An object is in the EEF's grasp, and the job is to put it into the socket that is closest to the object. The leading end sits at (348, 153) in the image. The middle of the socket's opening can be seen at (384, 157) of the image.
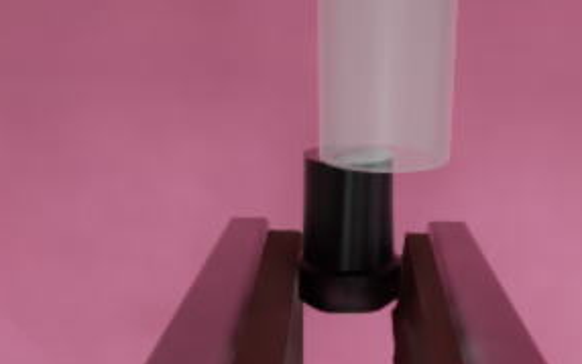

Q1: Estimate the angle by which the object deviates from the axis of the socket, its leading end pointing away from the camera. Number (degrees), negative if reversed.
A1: 0
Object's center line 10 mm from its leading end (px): (348, 276)
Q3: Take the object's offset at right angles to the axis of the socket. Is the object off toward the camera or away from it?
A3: away
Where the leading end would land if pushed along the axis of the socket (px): (348, 149)
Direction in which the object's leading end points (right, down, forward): [0.01, -0.93, -0.37]
